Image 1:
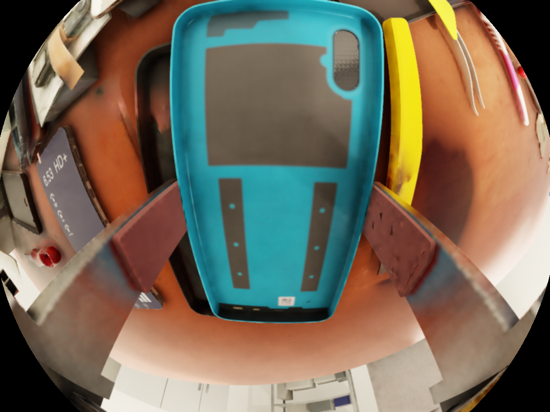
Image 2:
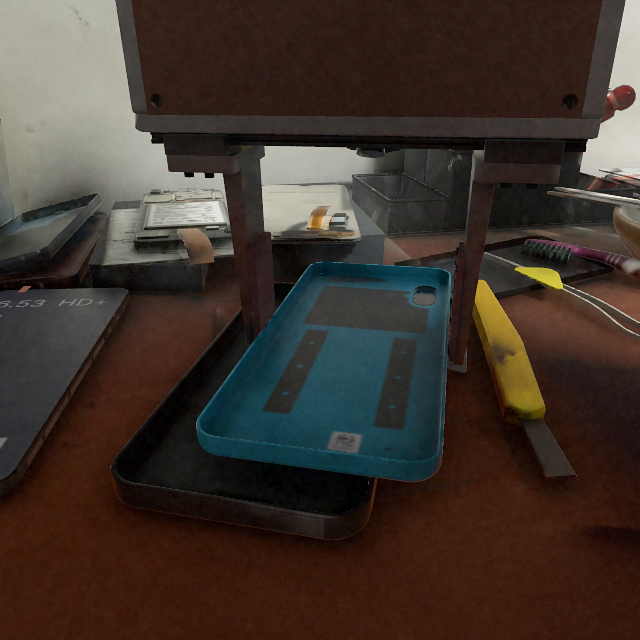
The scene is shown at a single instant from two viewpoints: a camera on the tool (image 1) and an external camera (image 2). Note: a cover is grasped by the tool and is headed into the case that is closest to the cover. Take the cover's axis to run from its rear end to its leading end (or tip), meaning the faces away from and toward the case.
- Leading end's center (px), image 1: (274, 201)
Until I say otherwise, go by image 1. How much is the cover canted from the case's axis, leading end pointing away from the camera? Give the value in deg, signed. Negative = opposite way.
0
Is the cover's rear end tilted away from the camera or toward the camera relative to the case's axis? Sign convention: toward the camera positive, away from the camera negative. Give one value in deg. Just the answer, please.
0
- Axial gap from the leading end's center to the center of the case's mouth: 2.6 mm
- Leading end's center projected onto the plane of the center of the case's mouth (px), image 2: (354, 351)
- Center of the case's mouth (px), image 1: (226, 221)
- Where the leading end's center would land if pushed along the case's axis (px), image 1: (274, 198)
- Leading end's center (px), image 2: (354, 346)
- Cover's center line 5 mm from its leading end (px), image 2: (354, 335)
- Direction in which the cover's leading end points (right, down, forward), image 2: [0.02, 0.91, 0.42]
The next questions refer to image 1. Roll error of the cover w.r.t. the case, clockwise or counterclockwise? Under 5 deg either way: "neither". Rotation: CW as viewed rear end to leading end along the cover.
neither
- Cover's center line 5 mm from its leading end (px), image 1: (274, 206)
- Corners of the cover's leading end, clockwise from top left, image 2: (313, 275), (449, 283), (437, 489), (191, 455)
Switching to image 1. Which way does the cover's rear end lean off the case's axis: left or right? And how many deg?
Left, 1 deg
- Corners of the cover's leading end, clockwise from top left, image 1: (185, 18), (371, 21), (327, 310), (218, 308)
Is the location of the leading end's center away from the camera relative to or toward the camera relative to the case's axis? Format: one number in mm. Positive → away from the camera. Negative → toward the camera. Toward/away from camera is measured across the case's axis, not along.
-17.0
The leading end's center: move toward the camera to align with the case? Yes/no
No
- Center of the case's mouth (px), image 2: (297, 359)
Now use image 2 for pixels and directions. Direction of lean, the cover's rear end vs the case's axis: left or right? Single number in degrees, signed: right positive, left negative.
-1
